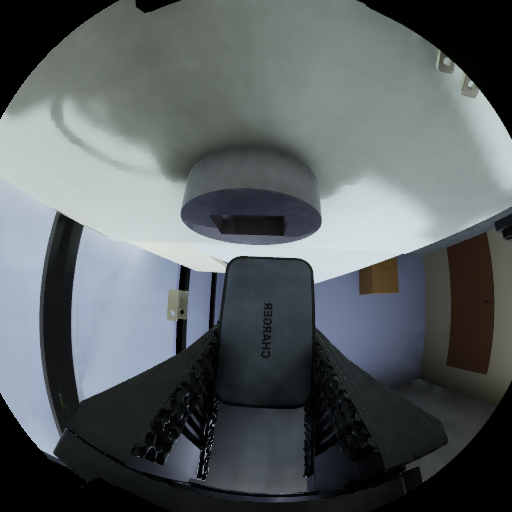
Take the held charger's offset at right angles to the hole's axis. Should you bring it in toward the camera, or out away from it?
Out away from it
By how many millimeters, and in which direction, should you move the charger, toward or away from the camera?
9.4 mm away from the camera
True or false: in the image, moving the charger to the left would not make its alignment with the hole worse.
True
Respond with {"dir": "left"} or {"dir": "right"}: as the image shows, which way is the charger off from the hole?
{"dir": "right"}
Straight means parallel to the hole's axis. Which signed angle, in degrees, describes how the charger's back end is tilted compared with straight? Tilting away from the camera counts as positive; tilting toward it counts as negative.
-15°
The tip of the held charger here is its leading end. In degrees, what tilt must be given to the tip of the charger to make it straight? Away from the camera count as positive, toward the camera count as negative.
-15°
